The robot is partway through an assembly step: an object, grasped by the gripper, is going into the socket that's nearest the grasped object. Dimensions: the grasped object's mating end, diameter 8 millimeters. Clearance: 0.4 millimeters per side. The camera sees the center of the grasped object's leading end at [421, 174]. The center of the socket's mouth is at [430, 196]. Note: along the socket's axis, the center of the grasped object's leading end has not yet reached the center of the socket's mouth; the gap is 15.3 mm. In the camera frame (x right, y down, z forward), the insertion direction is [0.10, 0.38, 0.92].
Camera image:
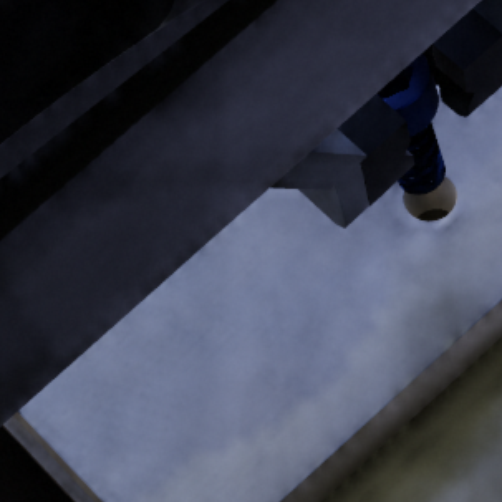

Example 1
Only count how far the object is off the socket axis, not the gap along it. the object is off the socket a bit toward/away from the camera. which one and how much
toward, 3.6 mm
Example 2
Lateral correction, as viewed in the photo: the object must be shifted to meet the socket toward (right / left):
Right
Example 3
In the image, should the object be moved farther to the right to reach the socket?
Yes
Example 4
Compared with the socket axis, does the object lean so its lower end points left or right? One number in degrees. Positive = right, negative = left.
4.6
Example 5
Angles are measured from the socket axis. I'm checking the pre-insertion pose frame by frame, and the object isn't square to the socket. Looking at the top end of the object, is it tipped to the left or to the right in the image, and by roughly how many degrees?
To the left, about 4.6°
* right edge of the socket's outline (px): [456, 192]
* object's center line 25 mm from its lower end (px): [393, 87]
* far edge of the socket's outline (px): [426, 173]
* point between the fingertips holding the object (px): [405, 120]
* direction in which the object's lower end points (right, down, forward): [0.20, 0.46, 0.87]
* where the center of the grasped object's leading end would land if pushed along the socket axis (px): [429, 216]
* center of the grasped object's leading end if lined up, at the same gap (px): [422, 154]
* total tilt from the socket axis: 7.4°
